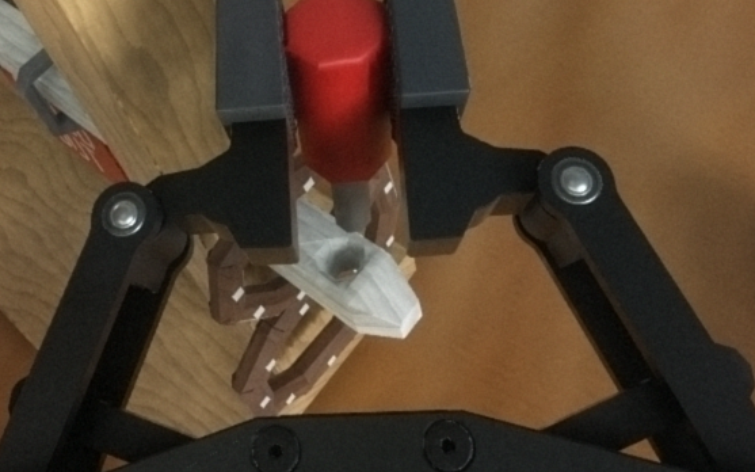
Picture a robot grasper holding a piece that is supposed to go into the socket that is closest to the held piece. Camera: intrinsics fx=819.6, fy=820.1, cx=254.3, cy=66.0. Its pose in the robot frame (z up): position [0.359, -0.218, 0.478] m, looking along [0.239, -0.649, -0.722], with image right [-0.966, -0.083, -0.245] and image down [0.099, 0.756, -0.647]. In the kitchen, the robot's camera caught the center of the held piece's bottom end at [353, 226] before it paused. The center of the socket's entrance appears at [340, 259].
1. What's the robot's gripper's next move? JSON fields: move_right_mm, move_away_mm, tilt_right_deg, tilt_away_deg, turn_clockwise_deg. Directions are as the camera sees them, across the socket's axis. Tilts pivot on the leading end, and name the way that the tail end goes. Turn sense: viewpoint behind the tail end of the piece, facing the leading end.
{"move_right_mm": -4.2, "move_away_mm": 4.4, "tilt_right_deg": -5, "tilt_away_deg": 6, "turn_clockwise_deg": 0}

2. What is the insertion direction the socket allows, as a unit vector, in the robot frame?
[0.00, 0.00, -1.00]

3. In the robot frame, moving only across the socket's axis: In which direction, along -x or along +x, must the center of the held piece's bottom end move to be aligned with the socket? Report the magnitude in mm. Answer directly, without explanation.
5.2 mm +x

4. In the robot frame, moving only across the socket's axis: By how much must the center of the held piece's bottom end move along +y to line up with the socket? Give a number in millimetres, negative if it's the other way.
-2.9

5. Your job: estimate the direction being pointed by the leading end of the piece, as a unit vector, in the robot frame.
[0.12, -0.07, -0.99]

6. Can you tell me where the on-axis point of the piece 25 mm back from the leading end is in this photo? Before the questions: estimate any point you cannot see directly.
[346, 152]

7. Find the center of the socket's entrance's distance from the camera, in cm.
16.4 cm

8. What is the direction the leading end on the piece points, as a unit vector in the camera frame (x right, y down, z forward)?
[0.14, 0.60, 0.79]

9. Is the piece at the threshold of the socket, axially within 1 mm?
No

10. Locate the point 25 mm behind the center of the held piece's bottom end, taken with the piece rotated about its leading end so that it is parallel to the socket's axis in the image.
[327, 143]

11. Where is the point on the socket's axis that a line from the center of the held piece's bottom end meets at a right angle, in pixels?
[324, 213]

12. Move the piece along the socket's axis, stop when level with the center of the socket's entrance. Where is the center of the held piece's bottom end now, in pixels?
[367, 271]

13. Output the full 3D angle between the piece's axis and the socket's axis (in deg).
8
